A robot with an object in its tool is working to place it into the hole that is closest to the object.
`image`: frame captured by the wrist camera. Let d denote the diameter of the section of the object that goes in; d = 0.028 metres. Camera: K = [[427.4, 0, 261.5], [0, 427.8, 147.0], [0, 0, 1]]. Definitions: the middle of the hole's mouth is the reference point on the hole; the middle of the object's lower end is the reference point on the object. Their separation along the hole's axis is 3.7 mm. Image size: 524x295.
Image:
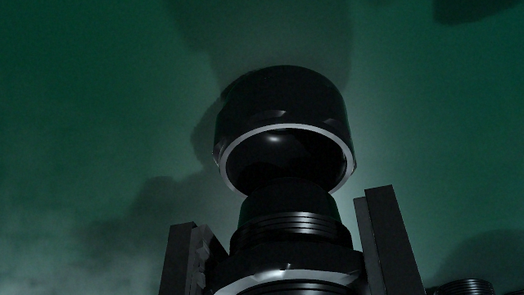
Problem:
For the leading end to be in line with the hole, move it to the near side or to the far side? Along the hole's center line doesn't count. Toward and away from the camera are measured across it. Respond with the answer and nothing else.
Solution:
near side
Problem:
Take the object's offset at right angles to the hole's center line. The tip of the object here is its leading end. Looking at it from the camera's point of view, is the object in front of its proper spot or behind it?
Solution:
behind
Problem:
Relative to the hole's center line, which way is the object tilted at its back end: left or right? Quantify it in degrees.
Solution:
right, 1 degree
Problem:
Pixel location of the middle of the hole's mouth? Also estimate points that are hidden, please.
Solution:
(286, 169)
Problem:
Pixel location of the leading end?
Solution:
(287, 197)
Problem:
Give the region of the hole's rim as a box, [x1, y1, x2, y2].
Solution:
[227, 128, 345, 202]
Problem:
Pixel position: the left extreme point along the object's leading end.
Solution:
(248, 199)
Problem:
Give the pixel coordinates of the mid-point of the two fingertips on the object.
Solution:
(289, 236)
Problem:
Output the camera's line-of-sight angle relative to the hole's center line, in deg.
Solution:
52 degrees
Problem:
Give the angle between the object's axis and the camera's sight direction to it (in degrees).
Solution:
56 degrees
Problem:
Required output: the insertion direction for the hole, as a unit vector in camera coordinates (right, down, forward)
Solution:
[0.00, -0.75, 0.66]
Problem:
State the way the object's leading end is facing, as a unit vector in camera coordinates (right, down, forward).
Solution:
[-0.01, -0.75, 0.66]
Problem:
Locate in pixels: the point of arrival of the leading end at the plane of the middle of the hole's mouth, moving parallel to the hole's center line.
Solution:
(287, 187)
